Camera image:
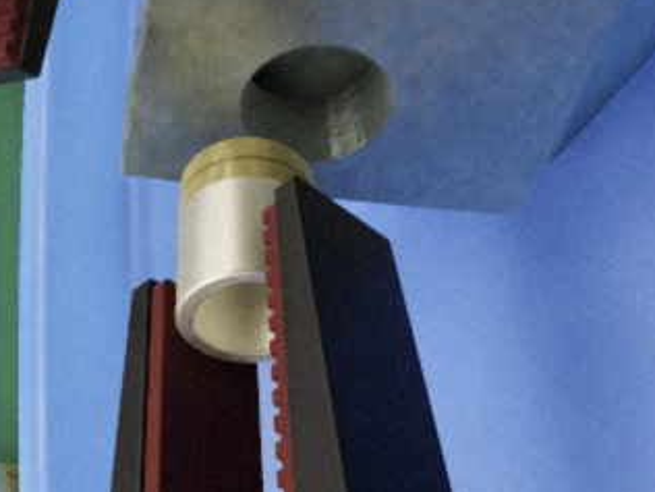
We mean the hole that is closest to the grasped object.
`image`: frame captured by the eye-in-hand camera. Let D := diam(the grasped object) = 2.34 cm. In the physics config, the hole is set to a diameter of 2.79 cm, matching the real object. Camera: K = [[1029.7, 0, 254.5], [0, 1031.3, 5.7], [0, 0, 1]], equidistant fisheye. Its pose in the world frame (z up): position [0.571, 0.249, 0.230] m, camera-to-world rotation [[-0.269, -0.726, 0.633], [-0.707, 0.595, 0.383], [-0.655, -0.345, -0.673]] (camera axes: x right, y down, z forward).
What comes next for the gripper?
Move the grasped object 13.6 mm right and 5.4 mm toward the camera. Then push it straight in.
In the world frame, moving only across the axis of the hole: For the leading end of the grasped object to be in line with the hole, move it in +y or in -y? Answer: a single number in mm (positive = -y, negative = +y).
13.9
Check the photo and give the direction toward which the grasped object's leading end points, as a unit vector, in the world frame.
[0.94, 0.00, -0.34]
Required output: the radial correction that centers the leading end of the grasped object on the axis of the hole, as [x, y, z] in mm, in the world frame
[-1.5, -13.9, -4.4]
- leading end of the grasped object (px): [247, 186]
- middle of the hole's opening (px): [316, 106]
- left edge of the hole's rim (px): [239, 113]
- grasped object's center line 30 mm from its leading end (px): [251, 321]
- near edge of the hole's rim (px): [312, 45]
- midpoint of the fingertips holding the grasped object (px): [260, 284]
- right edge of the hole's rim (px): [393, 98]
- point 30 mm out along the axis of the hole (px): [333, 228]
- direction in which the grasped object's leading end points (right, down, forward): [-0.03, -0.56, 0.83]
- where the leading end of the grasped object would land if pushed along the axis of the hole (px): [244, 135]
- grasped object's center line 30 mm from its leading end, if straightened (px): [254, 322]
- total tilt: 1 deg
